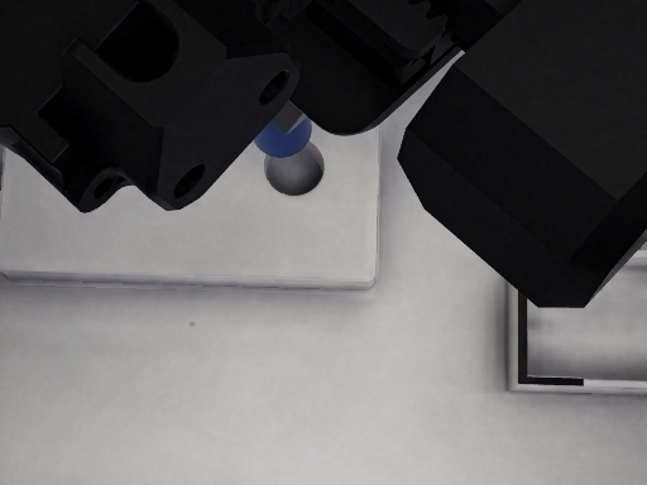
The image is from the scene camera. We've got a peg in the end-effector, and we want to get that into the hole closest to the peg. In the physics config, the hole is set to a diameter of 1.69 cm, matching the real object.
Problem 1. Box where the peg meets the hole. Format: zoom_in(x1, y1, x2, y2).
zoom_in(210, 80, 380, 250)
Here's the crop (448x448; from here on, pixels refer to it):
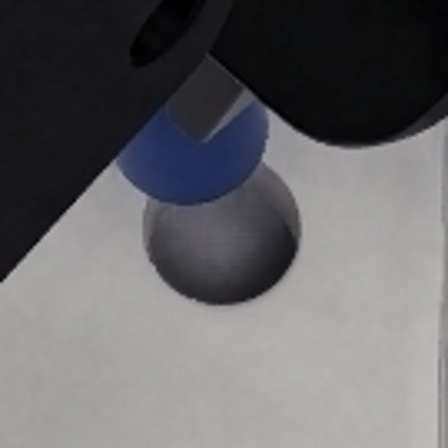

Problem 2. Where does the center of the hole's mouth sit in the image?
(221, 227)

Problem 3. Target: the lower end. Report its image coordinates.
(188, 128)

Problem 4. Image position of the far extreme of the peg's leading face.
(185, 51)

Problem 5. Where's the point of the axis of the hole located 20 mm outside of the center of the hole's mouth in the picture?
(220, 176)

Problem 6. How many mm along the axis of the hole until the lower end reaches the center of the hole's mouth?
23.6 mm

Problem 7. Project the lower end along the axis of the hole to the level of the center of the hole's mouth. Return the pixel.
(192, 191)

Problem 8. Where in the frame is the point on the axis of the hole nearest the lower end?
(219, 166)

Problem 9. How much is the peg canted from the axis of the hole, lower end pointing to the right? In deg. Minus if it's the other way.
+5

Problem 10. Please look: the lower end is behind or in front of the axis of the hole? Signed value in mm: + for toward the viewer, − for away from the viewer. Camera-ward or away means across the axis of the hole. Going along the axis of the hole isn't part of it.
-4.1

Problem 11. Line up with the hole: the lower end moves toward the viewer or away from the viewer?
toward

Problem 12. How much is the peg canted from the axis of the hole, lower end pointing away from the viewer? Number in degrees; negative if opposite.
-1
